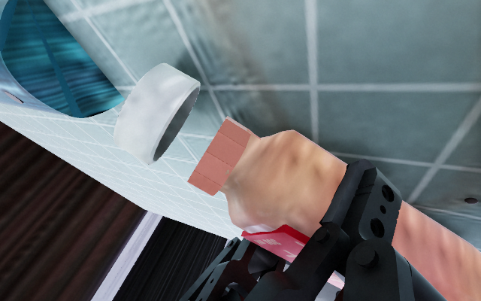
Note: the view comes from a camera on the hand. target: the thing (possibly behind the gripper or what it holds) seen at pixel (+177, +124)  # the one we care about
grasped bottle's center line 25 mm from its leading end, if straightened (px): (251, 174)
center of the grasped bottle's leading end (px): (206, 148)

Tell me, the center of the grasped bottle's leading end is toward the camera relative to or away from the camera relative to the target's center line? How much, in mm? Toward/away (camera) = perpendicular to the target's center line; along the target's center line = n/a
Can't tell exactly from this view: somewhere between 2.0 mm toward and 11.0 mm away. I'd look again from closer, or from another side.

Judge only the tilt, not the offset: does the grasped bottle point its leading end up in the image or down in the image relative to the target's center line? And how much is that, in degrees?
0.5° up
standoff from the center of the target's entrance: 16.6 mm
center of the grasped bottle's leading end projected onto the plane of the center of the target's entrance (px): (175, 130)
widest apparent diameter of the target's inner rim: 86 px
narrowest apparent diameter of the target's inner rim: 13 px
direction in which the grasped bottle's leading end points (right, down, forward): [-0.84, -0.51, -0.15]
